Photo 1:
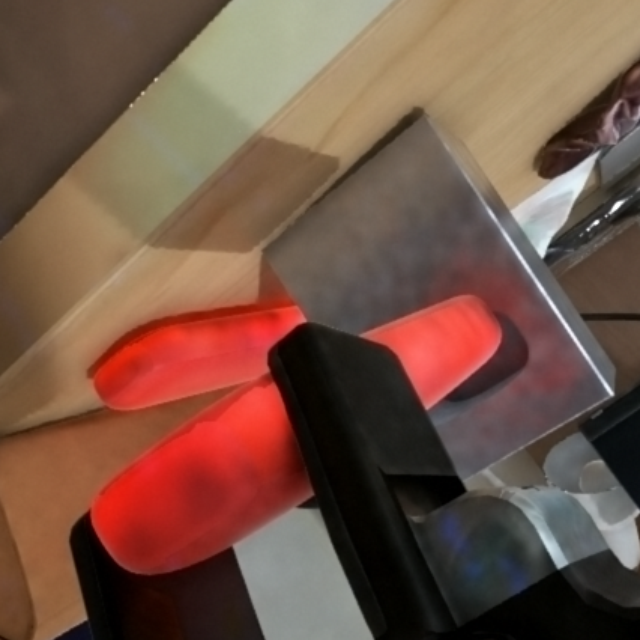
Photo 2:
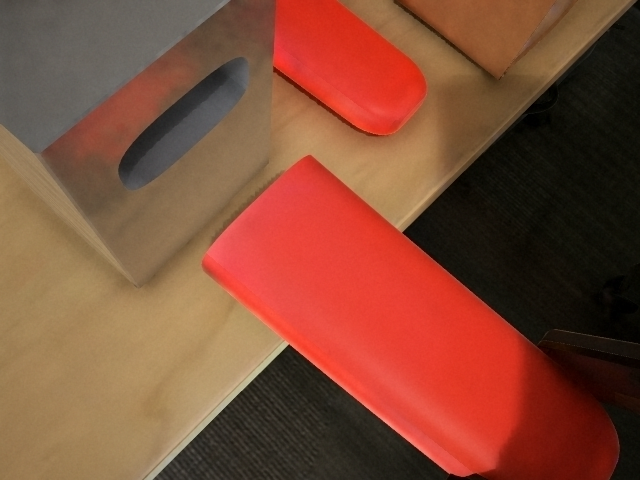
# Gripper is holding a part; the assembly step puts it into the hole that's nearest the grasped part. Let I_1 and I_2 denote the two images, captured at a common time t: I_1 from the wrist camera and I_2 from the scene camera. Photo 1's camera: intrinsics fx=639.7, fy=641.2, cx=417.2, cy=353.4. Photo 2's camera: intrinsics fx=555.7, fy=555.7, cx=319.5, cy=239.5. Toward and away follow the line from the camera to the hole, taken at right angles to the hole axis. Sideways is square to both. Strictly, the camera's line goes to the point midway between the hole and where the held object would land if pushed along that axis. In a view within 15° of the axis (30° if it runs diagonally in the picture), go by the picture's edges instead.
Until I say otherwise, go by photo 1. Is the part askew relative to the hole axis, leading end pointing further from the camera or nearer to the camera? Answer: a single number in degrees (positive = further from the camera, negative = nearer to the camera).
0
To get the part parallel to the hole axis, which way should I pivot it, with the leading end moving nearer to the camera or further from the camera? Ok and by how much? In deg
0°
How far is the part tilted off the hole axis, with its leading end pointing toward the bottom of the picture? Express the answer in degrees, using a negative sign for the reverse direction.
-1
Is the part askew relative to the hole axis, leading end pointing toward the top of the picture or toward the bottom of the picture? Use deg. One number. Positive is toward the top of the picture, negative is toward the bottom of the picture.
1
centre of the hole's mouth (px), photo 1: (456, 371)
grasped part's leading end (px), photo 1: (427, 356)
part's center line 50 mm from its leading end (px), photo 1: (357, 397)
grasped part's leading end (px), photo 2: (259, 212)
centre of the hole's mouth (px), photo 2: (188, 123)
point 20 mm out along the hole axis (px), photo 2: (244, 169)
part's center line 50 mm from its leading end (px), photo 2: (406, 335)
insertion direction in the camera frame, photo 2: [-0.76, -0.63, 0.14]
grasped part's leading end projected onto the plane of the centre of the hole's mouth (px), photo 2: (181, 147)
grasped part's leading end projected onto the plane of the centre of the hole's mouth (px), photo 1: (453, 343)
